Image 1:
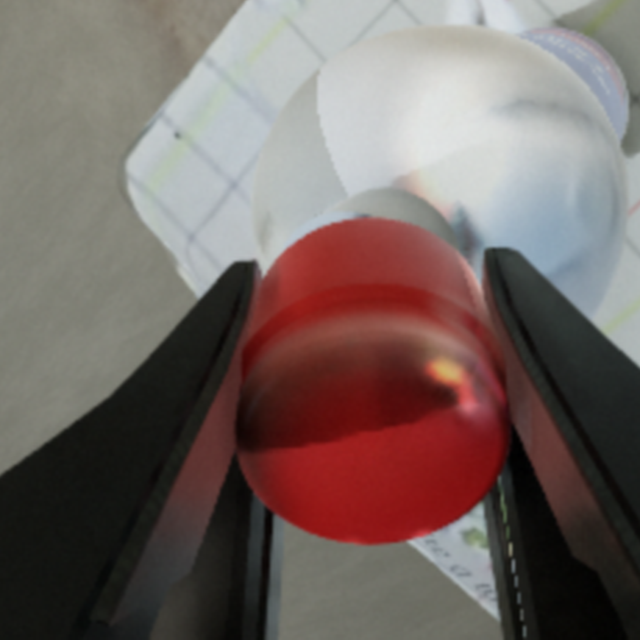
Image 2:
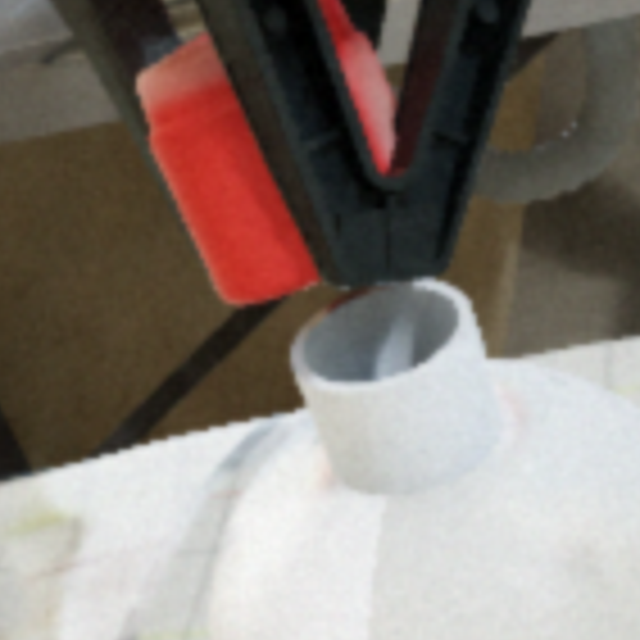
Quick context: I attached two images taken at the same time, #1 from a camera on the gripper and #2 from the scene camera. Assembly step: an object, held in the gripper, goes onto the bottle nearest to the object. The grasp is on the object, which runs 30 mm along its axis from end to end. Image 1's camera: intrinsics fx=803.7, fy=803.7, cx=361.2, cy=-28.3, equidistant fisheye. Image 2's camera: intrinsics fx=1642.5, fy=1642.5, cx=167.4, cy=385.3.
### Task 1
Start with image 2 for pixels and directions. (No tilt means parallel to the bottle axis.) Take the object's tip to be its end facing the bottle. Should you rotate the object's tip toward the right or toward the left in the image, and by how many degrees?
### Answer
Toward the left, 5°
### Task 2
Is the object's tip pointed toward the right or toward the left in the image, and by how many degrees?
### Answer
Toward the right, 5°
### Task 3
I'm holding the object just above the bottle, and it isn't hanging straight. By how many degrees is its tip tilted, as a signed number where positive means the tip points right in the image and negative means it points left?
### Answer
5°
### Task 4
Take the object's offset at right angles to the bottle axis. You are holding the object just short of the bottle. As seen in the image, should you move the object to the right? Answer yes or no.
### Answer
Yes
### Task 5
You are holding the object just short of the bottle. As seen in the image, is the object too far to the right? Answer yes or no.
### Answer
No
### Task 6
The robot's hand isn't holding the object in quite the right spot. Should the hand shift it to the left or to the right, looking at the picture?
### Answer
It should shift it to the right.
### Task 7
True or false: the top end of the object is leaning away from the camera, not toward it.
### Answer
True
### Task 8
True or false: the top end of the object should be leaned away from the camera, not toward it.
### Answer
False
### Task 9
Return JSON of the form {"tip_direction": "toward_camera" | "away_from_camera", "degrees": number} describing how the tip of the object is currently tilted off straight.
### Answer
{"tip_direction": "toward_camera", "degrees": 20}
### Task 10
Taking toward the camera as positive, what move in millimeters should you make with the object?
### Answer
5.4 mm
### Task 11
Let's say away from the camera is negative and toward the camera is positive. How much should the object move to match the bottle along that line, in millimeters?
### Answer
+5.4 mm
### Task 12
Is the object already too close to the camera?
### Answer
No
